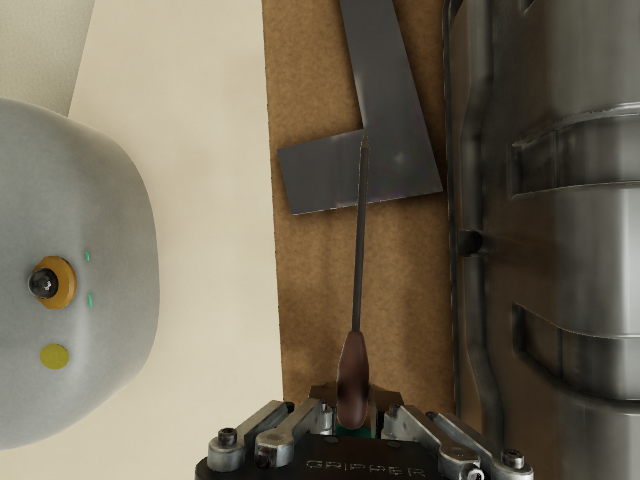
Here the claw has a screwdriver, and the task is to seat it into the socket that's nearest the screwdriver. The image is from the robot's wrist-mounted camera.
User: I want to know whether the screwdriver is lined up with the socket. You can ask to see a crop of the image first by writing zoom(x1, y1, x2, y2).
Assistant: zoom(280, 290, 470, 480)
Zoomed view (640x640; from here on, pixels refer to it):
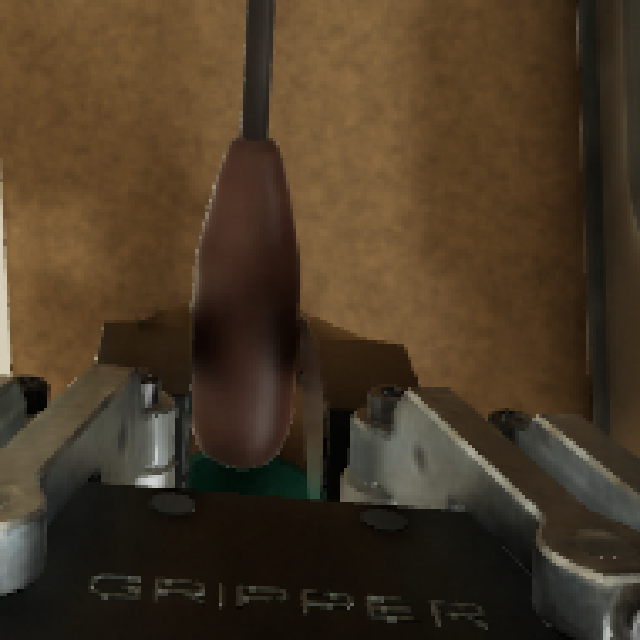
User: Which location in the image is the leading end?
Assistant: x=238, y=453
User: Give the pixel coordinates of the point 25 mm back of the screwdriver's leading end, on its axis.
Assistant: x=246, y=302
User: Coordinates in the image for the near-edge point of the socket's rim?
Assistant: x=247, y=531
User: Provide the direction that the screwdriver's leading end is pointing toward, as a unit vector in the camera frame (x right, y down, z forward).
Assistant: [-0.05, 1.00, 0.05]
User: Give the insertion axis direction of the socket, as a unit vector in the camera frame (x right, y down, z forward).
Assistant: [-0.13, 0.99, 0.08]
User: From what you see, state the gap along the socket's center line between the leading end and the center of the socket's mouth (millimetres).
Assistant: 1.8
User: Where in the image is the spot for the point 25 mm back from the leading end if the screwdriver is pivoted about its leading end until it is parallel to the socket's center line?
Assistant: x=258, y=304
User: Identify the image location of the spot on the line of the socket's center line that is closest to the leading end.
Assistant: x=254, y=480
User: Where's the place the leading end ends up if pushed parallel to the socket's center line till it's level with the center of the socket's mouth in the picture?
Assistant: x=236, y=464
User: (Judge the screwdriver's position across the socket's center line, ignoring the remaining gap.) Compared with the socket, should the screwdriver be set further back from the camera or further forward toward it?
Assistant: Further forward
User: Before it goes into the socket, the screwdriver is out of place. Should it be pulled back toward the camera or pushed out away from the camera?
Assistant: Pulled back
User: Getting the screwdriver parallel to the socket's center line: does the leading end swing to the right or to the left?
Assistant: left
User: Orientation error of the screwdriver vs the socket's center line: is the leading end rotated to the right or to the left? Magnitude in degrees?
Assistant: 5° right
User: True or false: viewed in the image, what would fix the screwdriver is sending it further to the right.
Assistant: True
